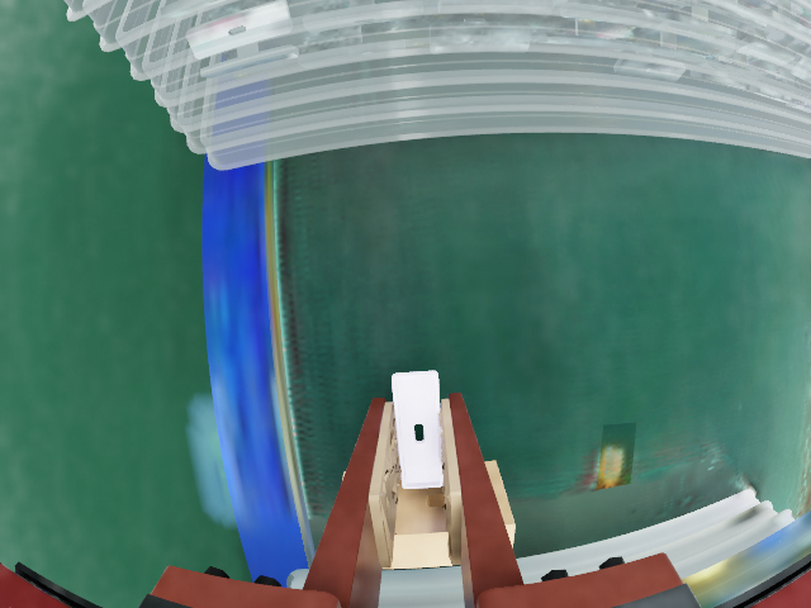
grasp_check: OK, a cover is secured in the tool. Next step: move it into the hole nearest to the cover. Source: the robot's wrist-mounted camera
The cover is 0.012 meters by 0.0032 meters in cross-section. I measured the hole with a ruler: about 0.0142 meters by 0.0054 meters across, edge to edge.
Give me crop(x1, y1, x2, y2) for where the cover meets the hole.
crop(330, 380, 510, 560)
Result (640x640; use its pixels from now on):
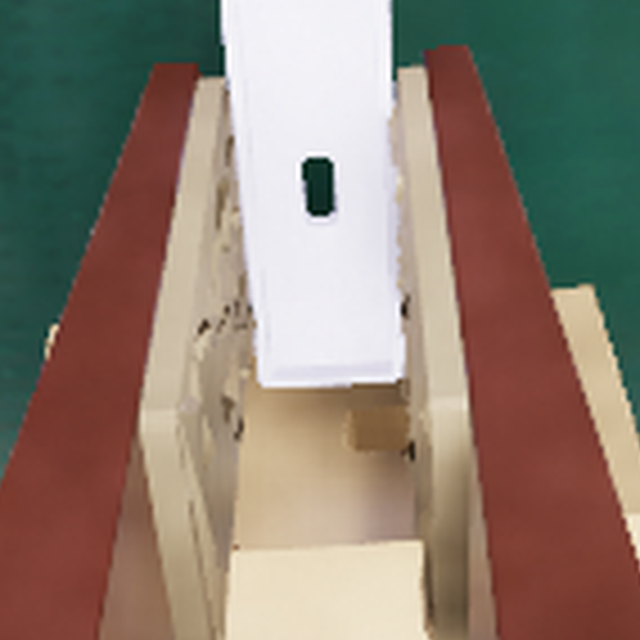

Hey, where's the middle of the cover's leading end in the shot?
[333, 375]

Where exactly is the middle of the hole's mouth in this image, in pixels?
[429, 424]

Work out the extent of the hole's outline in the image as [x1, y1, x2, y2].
[344, 395, 516, 452]

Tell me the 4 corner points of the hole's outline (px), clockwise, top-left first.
[344, 410], [507, 395], [516, 437], [346, 452]

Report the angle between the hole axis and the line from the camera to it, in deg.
46

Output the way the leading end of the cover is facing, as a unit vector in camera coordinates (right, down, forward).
[0.08, 0.98, 0.19]

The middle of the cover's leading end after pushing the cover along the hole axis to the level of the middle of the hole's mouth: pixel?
[338, 433]

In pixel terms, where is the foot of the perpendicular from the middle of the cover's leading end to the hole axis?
[426, 365]

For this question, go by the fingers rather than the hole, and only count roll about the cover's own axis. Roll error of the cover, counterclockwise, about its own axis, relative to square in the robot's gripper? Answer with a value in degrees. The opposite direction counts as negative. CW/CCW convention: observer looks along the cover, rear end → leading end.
1

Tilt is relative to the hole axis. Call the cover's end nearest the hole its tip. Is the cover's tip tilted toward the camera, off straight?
Yes.

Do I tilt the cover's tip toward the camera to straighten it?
No.

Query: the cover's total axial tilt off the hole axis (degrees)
5
